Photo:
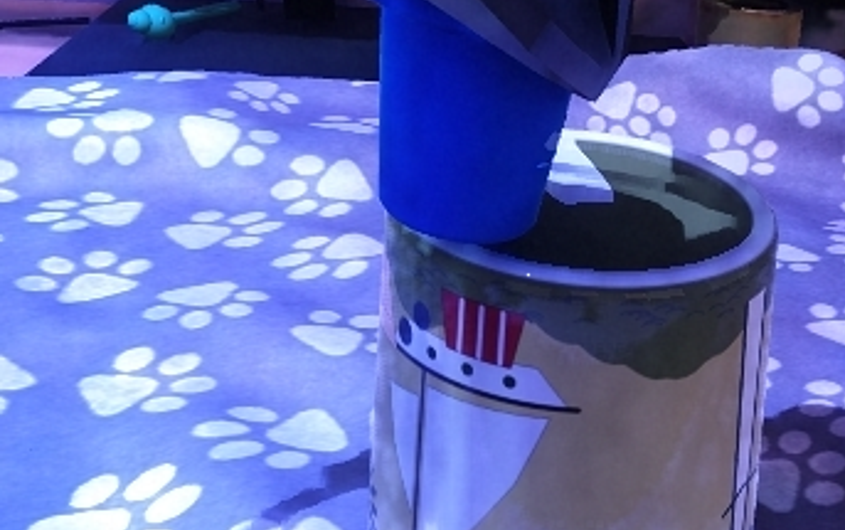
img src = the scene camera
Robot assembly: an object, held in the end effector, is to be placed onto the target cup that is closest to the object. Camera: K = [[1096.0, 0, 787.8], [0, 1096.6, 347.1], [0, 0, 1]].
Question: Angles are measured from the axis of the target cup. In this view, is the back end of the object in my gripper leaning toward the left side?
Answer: No

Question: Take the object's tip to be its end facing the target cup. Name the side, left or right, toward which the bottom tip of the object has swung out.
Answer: left

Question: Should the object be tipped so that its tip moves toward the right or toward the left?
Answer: Its tip should move toward the right.

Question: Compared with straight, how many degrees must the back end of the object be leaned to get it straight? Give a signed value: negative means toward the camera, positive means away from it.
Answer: +2°

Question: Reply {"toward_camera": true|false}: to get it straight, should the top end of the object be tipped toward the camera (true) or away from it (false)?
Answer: {"toward_camera": false}

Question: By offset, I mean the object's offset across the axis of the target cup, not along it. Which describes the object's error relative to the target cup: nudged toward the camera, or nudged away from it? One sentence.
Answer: It's nudged toward the camera.

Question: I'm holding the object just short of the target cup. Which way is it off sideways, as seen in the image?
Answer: Left.
